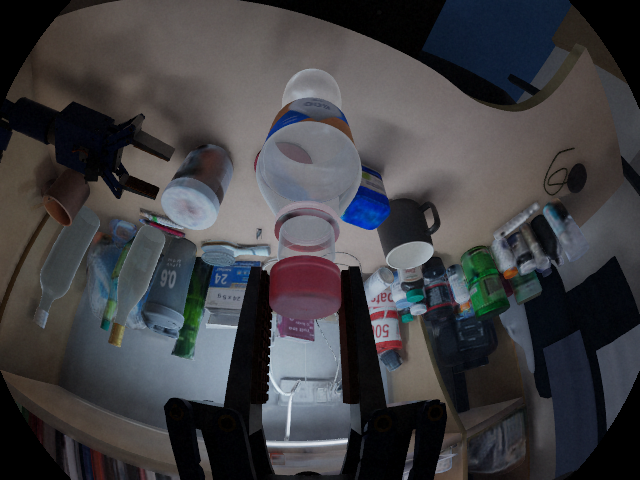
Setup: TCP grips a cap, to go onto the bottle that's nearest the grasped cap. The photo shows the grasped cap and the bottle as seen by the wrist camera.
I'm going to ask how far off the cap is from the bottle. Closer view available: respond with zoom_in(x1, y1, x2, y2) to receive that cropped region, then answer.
zoom_in(240, 220, 360, 340)
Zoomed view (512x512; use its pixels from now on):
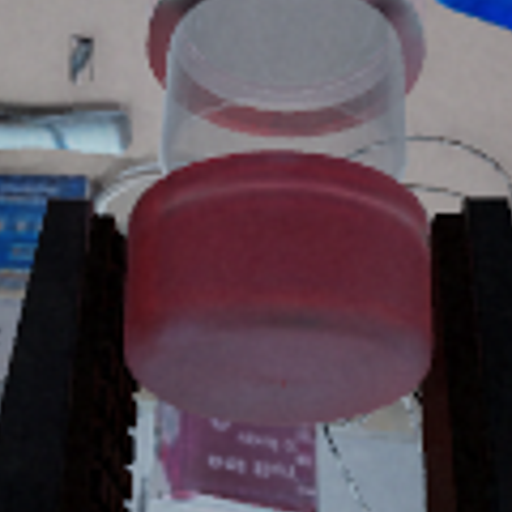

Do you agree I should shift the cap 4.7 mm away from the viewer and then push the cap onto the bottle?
Not yet. That move goes the wrong way. Shift the cap 4.7 mm toward the viewer. Then push it straight on.
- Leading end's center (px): [279, 232]
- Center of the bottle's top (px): [282, 167]
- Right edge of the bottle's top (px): [407, 170]
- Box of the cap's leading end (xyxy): [128, 147, 430, 297]
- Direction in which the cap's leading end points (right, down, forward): [-0.02, -0.79, 0.62]
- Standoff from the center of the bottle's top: 5.2 mm
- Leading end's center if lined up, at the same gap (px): [281, 209]
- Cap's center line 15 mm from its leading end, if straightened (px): [276, 363]
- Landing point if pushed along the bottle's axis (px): [280, 190]
